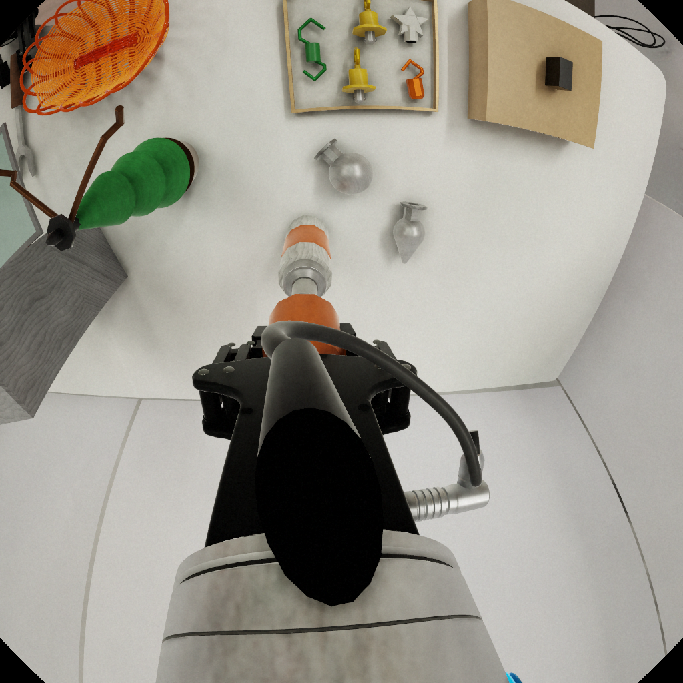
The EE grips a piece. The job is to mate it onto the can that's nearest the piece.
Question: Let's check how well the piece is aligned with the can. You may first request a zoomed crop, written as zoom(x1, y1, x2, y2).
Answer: zoom(240, 270, 350, 380)
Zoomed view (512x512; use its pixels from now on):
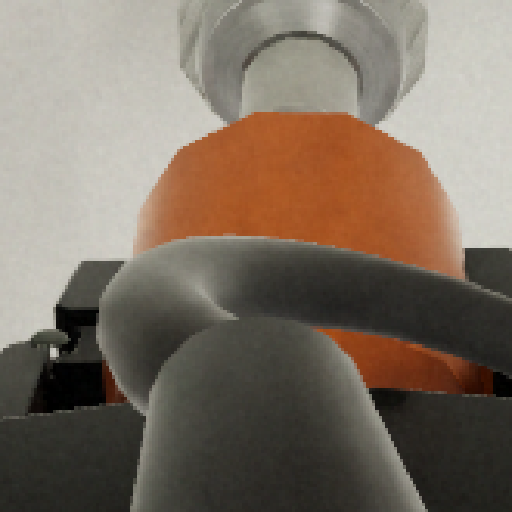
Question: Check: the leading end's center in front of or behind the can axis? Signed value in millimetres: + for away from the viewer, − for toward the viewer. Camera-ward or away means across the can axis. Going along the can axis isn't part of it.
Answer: -4.1
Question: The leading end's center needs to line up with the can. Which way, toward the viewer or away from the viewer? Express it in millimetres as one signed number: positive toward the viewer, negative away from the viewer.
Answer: -4.1
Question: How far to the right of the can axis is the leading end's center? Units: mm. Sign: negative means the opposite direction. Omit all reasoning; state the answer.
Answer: +0.5
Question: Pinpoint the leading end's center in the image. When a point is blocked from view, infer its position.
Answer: [297, 243]
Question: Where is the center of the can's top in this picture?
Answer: [297, 155]
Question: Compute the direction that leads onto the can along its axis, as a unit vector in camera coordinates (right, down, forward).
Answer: [-0.07, -0.66, 0.74]
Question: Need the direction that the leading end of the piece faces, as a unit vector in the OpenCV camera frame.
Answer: [-0.10, -0.66, 0.74]
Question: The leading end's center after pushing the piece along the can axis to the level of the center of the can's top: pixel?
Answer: [301, 132]
